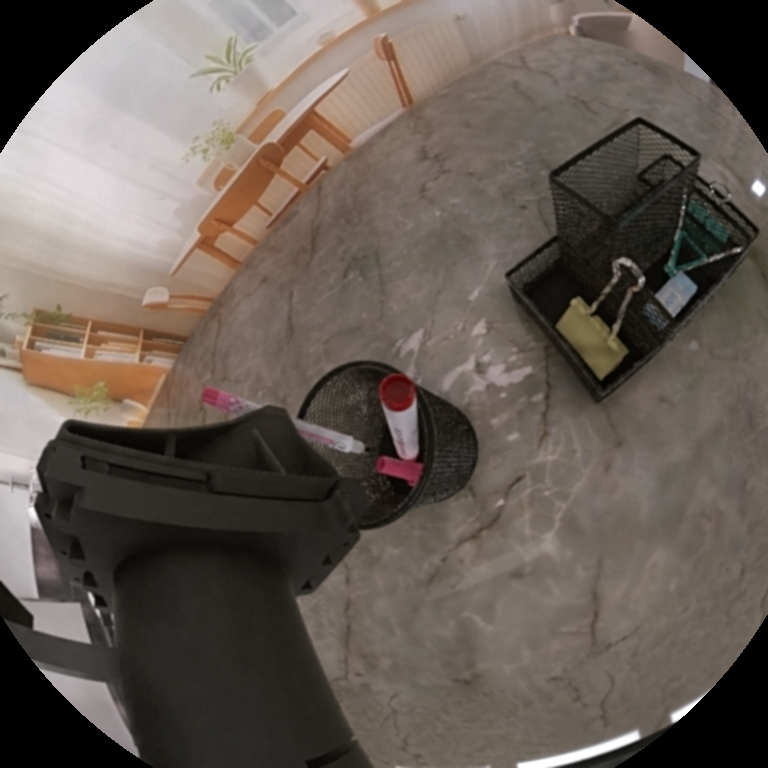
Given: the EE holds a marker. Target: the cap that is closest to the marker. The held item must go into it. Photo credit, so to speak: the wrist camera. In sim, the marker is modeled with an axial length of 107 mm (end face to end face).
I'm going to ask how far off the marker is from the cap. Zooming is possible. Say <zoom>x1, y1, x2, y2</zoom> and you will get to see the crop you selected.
<zoom>320, 390, 420, 490</zoom>
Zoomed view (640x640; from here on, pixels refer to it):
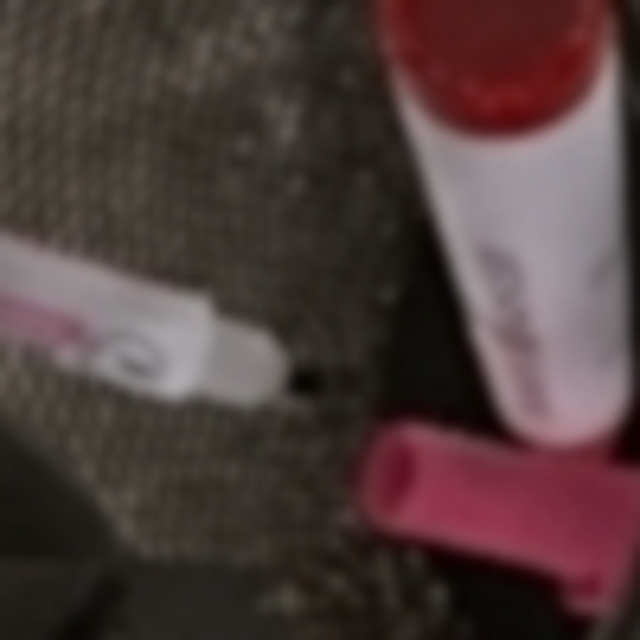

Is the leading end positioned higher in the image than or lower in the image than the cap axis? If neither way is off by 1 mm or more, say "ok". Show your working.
Leading end at (324, 390), cap at (388, 474)
Gap along the axis ≈ 9.4 mm
Pushed straight in, it lands at (404, 412)
Its miss has a component of 64.0 px toward the top of the picture
Scale that way ≈ 9.79 px/mm
Offset = 64.0 / 9.79 = 6.5 mm
So: higher

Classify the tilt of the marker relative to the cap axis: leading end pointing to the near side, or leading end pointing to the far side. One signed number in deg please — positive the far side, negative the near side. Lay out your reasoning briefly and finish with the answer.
If it were straight, the marker would be seen about 62° from end-on
It's seen about 64° from end-on
Its back end leans 64 - 62 = 2° to the far side, so its leading end points to the near side
So: -2
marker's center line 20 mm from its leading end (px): (143, 335)
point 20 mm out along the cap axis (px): (214, 429)
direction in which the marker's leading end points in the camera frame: [0.84, 0.35, 0.41]
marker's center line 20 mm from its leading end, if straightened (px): (144, 340)
